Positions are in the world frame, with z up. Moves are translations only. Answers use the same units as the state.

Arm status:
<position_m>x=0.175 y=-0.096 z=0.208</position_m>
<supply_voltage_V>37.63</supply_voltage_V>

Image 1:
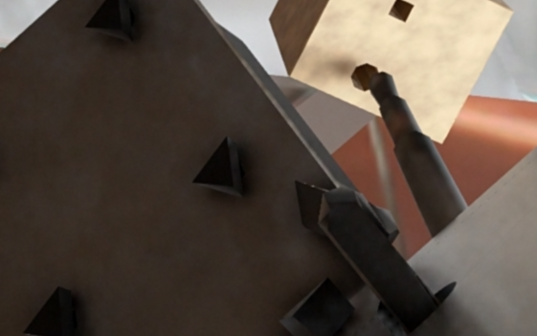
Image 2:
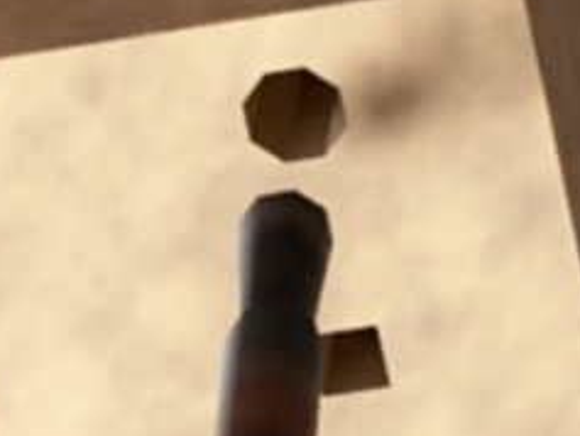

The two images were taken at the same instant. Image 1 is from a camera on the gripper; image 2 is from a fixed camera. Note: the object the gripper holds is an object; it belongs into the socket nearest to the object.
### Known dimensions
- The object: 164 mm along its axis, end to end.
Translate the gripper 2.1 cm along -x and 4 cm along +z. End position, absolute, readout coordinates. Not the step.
x=0.154 y=-0.096 z=0.248
